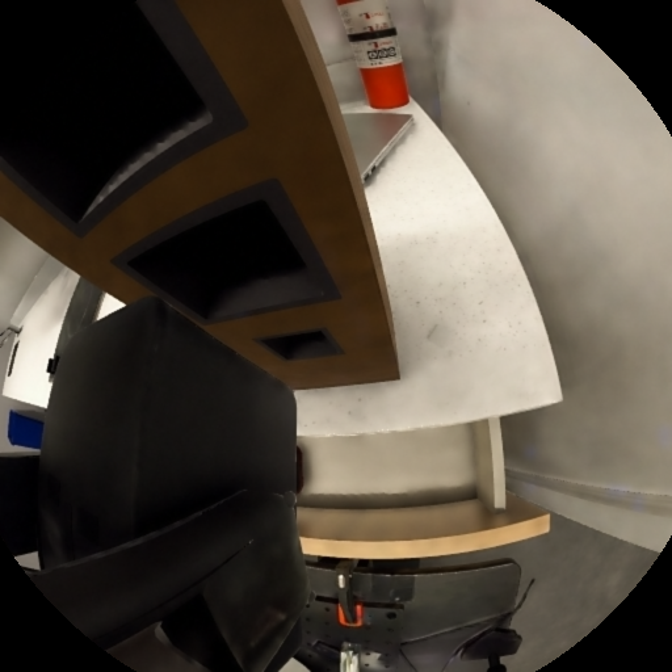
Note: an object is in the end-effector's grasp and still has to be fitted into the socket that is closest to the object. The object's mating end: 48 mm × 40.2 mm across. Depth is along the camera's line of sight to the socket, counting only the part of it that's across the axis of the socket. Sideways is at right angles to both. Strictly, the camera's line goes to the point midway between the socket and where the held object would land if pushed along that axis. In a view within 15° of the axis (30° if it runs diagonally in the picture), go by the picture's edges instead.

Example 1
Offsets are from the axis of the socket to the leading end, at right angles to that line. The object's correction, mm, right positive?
9.7 mm
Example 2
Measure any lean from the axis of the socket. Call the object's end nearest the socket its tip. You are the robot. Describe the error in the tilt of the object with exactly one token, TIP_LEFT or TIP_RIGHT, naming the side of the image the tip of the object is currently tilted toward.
TIP_RIGHT
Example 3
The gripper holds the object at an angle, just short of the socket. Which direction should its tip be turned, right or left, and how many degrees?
Left, 3 degrees
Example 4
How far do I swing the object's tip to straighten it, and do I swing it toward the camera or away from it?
3°, toward the camera
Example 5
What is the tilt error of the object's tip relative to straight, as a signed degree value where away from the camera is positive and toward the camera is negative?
+3°
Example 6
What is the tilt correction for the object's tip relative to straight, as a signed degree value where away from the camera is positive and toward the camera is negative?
-3°
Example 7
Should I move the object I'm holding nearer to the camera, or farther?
I should move it farther.
